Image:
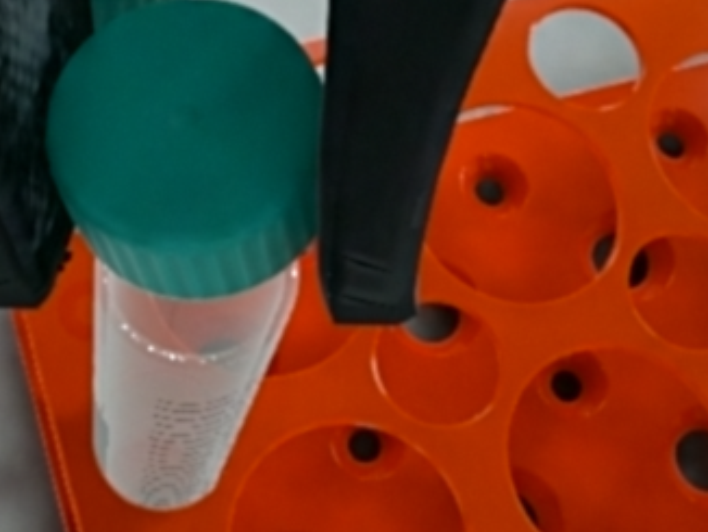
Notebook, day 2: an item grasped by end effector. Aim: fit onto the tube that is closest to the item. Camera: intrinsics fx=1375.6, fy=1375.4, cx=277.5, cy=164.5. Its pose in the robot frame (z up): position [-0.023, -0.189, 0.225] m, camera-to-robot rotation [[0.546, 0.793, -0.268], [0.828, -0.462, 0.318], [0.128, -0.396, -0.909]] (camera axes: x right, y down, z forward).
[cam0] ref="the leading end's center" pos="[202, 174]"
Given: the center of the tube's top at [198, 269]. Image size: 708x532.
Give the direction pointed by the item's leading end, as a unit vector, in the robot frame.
[0.13, 0.17, -0.98]
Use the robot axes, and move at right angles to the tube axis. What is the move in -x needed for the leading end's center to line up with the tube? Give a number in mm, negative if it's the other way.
-5.3
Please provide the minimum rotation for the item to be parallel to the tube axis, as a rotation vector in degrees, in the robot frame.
[-10, 7, 0]
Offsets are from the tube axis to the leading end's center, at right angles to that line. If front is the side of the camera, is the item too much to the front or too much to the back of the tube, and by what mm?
Too much to the back, 6.1 mm.
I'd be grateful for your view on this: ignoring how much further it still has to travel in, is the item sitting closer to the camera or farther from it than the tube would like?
farther
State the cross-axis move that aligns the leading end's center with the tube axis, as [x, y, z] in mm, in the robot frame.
[5.3, -3.3, 0.0]
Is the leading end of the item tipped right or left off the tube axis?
Right
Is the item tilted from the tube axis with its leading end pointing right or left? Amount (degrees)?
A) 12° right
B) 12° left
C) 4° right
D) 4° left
A
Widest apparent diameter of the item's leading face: 269 px
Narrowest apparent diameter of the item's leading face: 242 px
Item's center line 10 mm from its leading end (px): [184, 118]
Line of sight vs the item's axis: 25°
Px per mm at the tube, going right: 12.3
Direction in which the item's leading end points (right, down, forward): [0.08, 0.41, 0.91]
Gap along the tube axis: 5.2 mm
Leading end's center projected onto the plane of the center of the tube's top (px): [197, 198]
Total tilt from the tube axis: 12°
